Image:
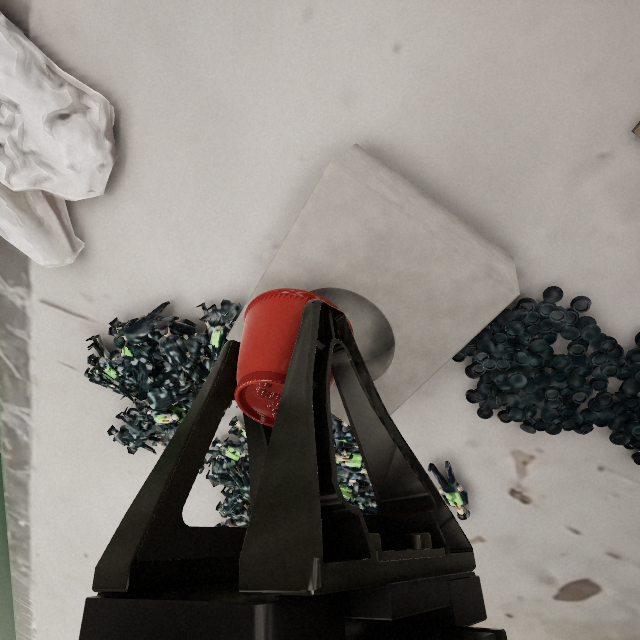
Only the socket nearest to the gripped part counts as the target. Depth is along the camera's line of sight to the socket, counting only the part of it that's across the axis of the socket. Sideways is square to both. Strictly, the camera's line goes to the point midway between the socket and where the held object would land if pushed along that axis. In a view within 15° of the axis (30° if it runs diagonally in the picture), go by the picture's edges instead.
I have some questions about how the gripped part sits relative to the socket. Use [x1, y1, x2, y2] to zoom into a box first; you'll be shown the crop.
[160, 130, 470, 440]
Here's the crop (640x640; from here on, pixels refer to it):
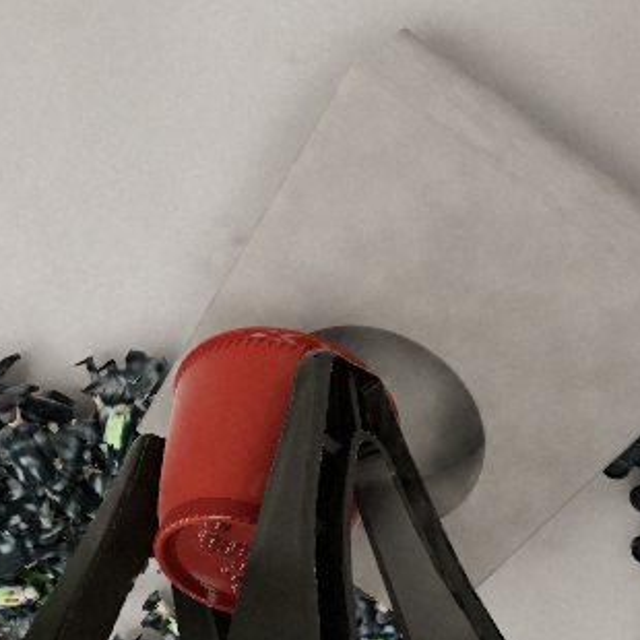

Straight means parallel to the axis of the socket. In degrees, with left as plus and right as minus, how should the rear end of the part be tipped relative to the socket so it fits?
+12.1°

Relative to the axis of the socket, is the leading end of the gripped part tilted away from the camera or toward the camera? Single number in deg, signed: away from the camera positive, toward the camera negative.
-11.3

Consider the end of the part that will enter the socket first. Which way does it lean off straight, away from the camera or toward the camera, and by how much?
Toward the camera, 11.3°

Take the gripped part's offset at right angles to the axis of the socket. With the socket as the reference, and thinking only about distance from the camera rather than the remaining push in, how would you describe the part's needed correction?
Further from the camera

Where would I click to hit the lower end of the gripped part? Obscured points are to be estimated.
(286, 413)

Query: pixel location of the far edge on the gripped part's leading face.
(247, 474)

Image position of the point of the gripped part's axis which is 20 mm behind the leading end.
(256, 506)

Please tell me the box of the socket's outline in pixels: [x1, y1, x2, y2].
[255, 326, 484, 531]

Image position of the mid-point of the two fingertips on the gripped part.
(250, 409)

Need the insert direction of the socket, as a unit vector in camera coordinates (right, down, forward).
[0.31, -0.47, 0.83]

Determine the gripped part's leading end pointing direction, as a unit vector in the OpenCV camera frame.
[0.20, -0.69, 0.69]

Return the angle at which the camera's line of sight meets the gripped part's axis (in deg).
48.3

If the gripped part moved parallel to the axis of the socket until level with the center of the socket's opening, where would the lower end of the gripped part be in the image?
(308, 383)
